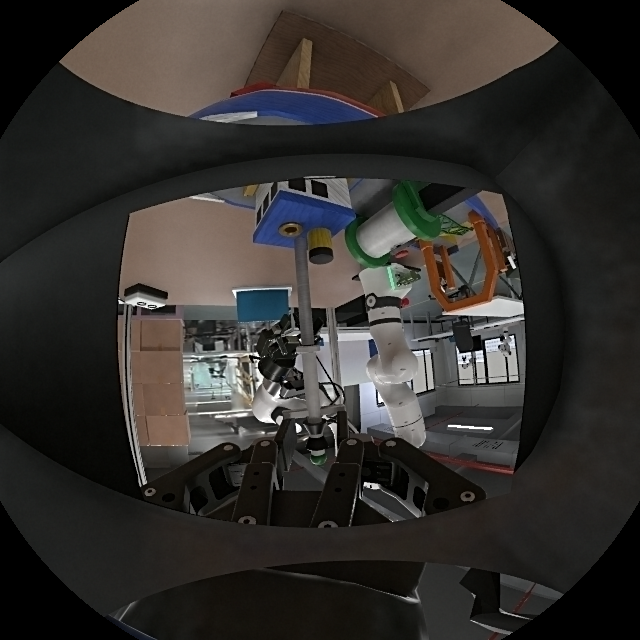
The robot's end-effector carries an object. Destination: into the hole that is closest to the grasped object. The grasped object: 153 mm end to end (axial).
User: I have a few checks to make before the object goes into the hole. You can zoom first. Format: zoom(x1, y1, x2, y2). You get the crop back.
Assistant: zoom(240, 200, 340, 300)
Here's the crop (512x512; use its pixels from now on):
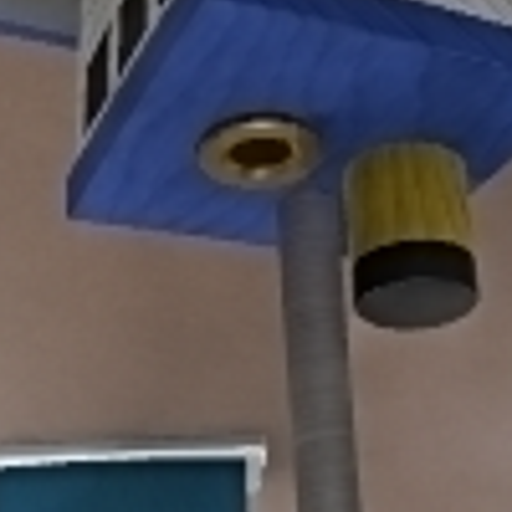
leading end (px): (305, 190)
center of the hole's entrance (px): (260, 158)
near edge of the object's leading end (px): (305, 179)
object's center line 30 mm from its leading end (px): (321, 410)
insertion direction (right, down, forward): [-0.08, -0.98, 0.18]
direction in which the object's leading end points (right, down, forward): [-0.09, -0.99, 0.08]
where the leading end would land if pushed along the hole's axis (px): (303, 156)
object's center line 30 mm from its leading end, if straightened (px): (319, 403)
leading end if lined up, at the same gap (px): (262, 192)
